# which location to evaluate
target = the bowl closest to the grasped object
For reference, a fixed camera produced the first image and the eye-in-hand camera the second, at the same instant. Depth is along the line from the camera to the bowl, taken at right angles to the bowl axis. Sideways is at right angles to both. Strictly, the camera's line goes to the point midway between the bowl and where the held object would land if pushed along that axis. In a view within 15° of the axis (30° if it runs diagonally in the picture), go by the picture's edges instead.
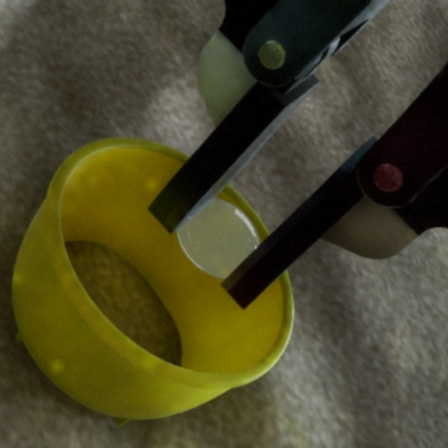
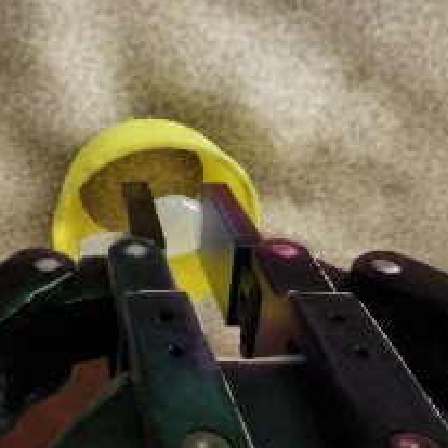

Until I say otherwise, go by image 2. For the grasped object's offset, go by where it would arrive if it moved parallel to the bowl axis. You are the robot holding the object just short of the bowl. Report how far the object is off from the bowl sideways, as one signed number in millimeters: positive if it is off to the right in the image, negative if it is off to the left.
+5 mm
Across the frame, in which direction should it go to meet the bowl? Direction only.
left
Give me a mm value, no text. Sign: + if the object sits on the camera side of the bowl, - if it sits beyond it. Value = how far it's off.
5
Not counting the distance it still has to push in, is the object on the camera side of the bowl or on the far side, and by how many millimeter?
On the camera side, 5 mm.
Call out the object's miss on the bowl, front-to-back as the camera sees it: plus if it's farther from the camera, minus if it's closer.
-5 mm
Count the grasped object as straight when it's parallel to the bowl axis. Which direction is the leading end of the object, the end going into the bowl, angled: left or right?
right
